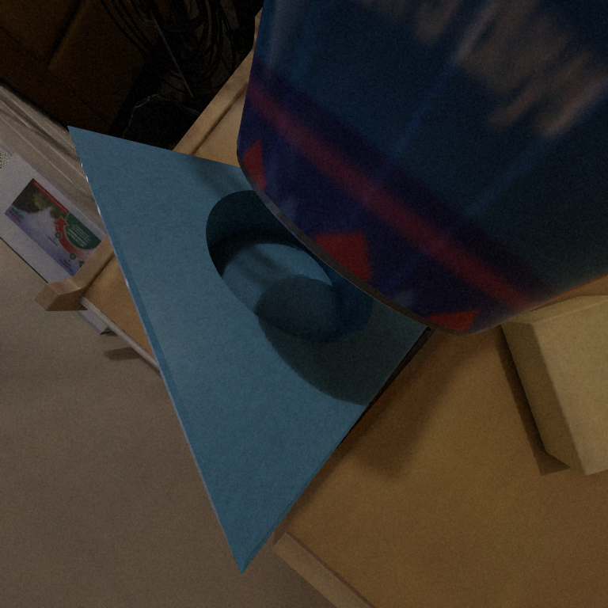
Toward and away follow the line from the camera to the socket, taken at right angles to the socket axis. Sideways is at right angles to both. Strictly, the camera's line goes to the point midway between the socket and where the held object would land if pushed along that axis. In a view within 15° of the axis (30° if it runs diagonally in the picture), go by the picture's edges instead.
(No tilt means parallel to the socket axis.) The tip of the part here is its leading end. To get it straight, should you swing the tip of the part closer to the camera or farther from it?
farther

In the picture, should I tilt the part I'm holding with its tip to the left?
Yes

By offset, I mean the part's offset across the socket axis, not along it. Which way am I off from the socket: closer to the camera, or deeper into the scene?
Closer to the camera.

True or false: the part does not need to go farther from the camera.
False

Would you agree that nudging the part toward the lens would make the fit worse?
Yes

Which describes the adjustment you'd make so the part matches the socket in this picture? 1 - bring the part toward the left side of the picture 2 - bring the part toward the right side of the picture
1

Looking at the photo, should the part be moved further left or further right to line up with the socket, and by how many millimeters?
Further left, 9.1 mm

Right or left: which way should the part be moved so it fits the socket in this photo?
left
